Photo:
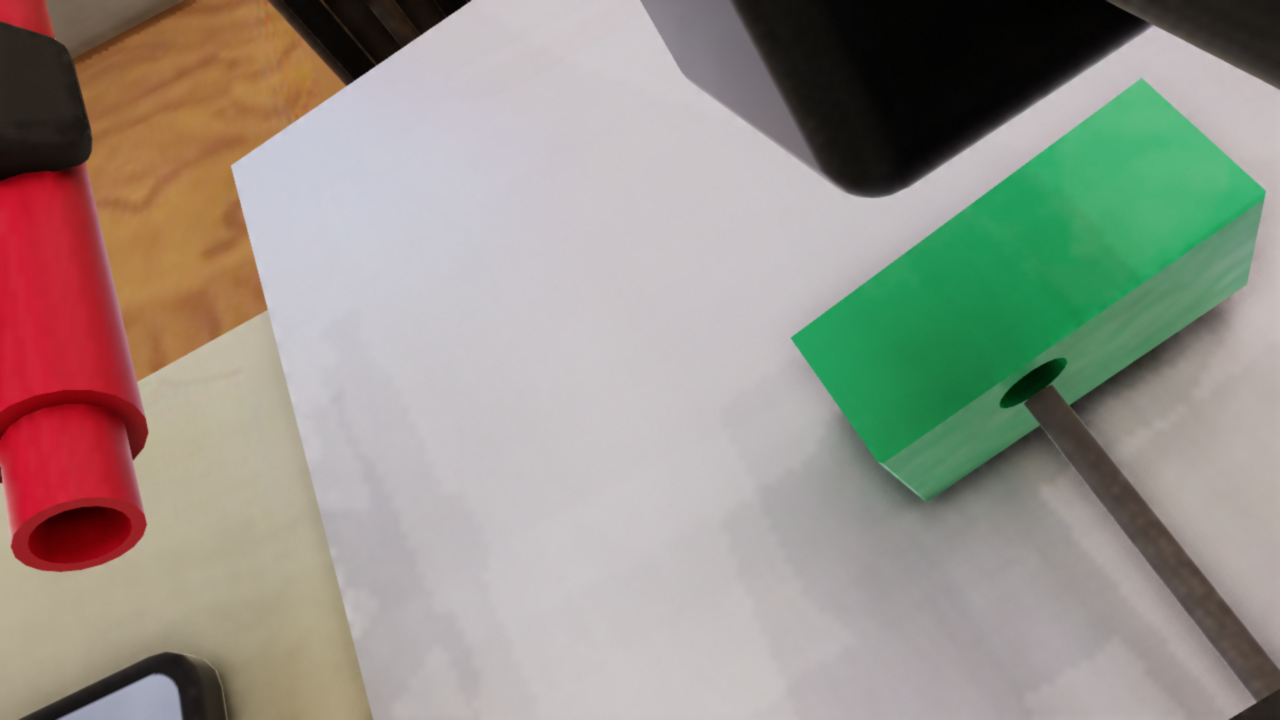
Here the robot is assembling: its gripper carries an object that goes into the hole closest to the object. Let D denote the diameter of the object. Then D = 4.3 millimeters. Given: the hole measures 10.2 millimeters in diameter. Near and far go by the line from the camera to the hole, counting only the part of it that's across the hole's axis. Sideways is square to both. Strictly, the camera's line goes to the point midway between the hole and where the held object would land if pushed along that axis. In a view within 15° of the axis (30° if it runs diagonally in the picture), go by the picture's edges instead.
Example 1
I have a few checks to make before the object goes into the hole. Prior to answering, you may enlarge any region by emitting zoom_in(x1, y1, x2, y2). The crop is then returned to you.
zoom_in(960, 350, 1230, 620)
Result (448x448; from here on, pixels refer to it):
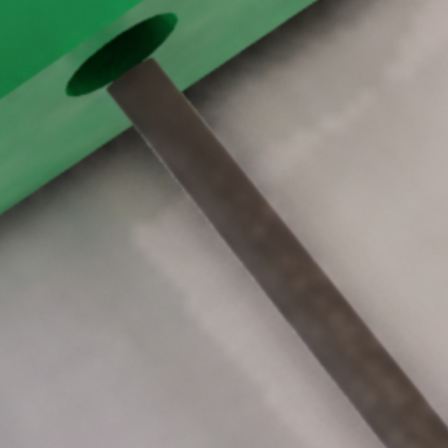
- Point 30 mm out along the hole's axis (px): (392,381)
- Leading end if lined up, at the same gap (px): (132,69)
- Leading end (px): (129,73)
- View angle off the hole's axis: 74°
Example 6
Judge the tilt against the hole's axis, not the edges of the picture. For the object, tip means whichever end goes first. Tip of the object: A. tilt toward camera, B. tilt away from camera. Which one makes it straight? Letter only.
B
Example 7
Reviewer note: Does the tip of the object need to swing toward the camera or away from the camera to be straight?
The tip needs to swing 8° away from the camera.
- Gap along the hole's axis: 1.4 mm
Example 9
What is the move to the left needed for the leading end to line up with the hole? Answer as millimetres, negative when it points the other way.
-0.4
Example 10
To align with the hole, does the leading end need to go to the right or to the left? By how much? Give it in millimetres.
Right, 0.4 mm
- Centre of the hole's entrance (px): (121,55)
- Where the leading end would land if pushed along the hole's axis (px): (118,60)
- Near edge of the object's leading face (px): (127,71)
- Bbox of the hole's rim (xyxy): [64, 12, 178, 96]
